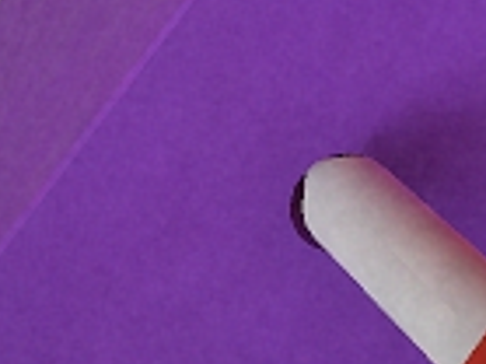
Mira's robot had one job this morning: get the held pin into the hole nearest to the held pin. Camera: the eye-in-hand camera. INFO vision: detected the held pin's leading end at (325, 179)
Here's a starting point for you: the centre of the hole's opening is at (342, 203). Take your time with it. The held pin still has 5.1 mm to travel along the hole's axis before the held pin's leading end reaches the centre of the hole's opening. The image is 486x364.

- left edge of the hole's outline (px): (289, 210)
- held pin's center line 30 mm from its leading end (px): (463, 312)
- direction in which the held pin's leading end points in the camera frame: [-0.37, -0.31, 0.87]
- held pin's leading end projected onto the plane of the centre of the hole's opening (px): (310, 155)
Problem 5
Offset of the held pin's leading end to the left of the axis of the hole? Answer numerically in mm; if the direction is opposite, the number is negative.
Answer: 2.8
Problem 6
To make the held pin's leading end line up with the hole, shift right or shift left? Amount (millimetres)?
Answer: right, 2.8 mm
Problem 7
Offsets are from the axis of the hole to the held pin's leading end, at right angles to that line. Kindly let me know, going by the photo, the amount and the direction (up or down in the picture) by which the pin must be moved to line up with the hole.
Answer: Down, 4.9 mm
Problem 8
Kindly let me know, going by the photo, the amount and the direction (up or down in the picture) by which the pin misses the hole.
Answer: Up, 4.9 mm
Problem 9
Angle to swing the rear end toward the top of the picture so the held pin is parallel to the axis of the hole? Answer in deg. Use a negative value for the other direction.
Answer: -4
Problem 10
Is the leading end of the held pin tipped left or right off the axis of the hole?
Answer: left
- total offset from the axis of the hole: 5.6 mm
